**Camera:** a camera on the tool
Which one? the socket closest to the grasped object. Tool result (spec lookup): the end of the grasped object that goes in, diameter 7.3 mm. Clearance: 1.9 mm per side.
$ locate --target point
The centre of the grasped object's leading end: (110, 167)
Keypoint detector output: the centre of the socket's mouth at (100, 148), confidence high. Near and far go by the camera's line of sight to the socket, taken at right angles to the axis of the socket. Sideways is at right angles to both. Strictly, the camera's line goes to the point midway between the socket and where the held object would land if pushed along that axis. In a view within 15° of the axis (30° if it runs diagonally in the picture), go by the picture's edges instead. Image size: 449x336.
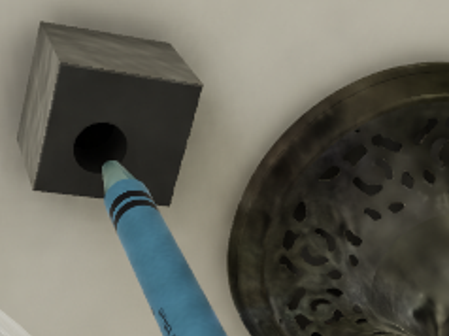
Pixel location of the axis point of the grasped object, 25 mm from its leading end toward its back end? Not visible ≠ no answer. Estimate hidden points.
(143, 234)

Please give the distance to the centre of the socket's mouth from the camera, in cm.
20.6 cm

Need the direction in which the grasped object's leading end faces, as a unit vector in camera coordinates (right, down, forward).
[-0.22, -0.47, 0.85]

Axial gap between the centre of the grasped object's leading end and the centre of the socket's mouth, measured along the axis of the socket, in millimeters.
22.5 mm

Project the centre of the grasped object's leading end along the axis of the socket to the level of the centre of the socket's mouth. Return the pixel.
(87, 120)

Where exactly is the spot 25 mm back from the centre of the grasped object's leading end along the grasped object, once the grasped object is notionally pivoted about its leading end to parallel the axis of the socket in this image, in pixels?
(142, 233)

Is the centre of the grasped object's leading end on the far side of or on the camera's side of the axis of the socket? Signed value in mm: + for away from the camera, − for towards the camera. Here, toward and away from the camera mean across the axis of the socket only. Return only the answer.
-6.7

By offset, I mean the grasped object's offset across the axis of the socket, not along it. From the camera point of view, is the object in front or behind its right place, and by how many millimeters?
In front, 6.7 mm

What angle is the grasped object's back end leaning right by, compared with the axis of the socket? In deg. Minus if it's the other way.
0
